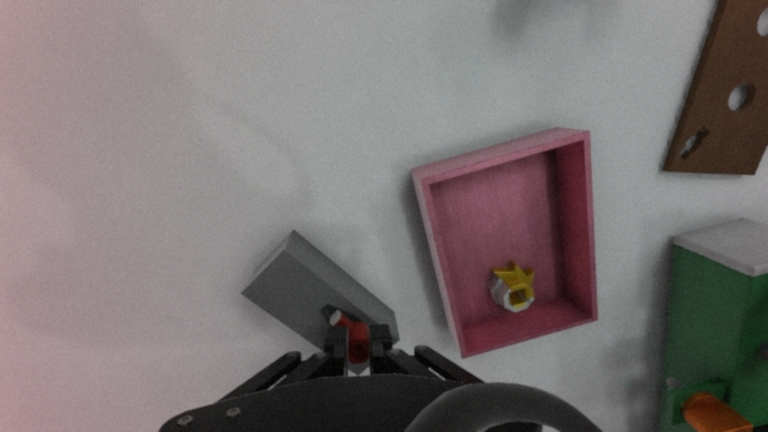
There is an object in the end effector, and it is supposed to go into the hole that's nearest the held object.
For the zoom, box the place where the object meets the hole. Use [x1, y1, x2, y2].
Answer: [300, 260, 400, 360]
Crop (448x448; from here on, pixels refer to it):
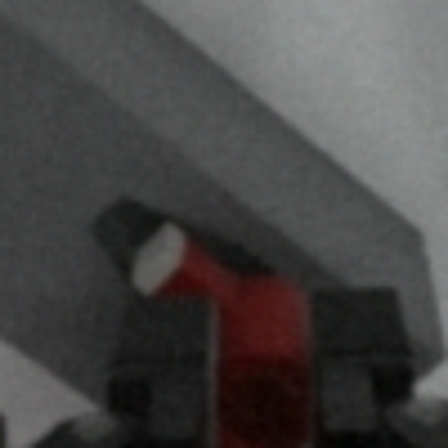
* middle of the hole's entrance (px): [182, 272]
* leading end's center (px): [227, 301]
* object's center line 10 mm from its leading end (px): [225, 355]
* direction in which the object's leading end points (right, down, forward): [-0.08, -0.19, 0.98]
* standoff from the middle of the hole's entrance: 0.0044 m
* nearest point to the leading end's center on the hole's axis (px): [181, 298]
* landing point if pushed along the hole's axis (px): [228, 274]
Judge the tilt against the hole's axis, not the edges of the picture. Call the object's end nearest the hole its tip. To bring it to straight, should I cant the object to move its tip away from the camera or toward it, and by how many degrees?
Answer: Tip toward the camera, 8°
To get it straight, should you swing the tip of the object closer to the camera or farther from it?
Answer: closer
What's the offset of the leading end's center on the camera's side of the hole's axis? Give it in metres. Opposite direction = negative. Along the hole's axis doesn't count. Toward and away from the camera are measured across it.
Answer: -0.0004
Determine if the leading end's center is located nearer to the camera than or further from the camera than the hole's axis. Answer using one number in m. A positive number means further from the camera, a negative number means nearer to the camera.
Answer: +0.0004
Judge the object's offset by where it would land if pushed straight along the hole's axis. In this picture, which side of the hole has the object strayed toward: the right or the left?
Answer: It has strayed toward the right.
